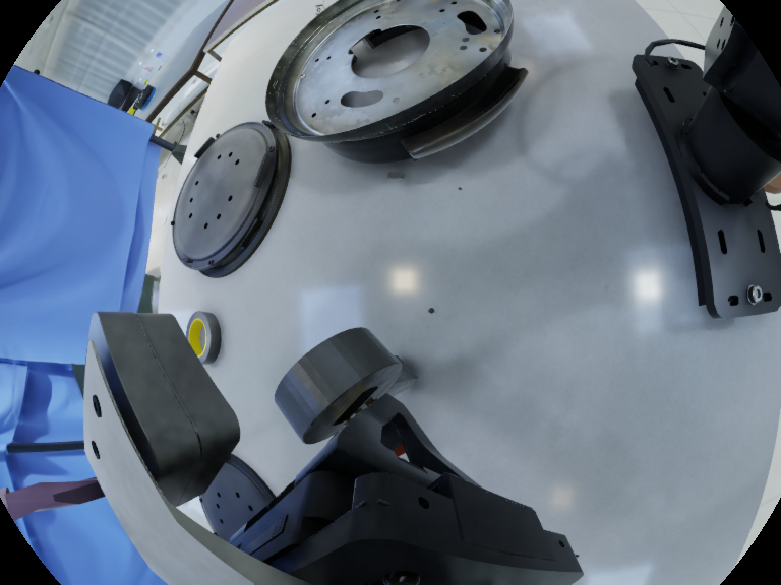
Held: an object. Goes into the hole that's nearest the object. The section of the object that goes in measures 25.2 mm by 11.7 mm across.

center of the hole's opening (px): (355, 406)
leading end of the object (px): (357, 410)
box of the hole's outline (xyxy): [331, 386, 378, 425]
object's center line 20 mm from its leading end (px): (385, 438)
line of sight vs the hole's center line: 78 degrees
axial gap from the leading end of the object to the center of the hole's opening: 0.0013 m
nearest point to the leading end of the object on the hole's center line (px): (356, 408)
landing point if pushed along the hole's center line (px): (355, 408)

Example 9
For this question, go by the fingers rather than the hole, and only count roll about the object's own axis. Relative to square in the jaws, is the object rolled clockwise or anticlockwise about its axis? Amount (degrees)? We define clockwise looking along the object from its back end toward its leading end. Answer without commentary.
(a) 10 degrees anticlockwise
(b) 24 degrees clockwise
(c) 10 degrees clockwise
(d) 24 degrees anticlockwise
c

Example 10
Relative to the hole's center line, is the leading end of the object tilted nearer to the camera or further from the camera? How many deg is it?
5 degrees nearer

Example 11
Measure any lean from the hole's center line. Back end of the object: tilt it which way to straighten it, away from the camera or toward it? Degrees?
Toward the camera, 5°

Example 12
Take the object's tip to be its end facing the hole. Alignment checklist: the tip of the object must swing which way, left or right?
right

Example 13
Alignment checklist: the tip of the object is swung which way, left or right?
left

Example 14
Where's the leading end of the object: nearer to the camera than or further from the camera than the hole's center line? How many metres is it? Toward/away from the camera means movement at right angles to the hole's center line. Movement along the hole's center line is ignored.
Hard to tell from this view: probably between 0.0000 m and 0.0100 m further. A closer look or another angle would help.

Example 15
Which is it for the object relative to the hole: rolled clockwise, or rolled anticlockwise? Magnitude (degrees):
9 degrees clockwise

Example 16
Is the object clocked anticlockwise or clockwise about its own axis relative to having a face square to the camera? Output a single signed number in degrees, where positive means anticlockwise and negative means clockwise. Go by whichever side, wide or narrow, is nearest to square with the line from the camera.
22
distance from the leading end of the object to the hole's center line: 0.0047 m
